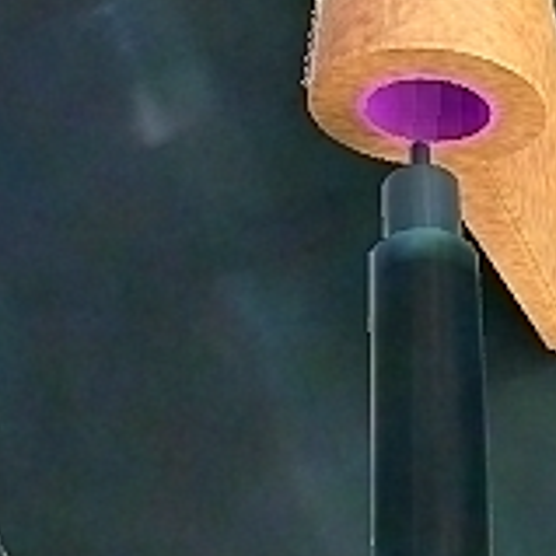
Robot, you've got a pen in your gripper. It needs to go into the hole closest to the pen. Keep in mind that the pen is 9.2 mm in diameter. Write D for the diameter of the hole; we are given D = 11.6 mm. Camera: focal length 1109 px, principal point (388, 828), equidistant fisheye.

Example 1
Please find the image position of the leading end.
(419, 143)
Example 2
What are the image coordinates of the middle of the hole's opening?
(427, 111)
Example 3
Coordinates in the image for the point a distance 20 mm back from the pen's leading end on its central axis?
(425, 317)
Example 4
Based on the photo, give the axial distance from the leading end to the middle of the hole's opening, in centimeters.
0.36 cm
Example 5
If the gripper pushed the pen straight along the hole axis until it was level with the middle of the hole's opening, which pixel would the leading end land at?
(422, 111)
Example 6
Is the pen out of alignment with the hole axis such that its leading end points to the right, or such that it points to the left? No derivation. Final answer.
Left
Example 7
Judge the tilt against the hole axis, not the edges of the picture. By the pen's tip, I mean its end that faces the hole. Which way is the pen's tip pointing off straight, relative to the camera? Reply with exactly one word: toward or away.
away
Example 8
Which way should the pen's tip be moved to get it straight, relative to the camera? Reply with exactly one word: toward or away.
toward
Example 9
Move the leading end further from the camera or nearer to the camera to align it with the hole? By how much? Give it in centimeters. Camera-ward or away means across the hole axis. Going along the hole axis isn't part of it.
0.00 cm
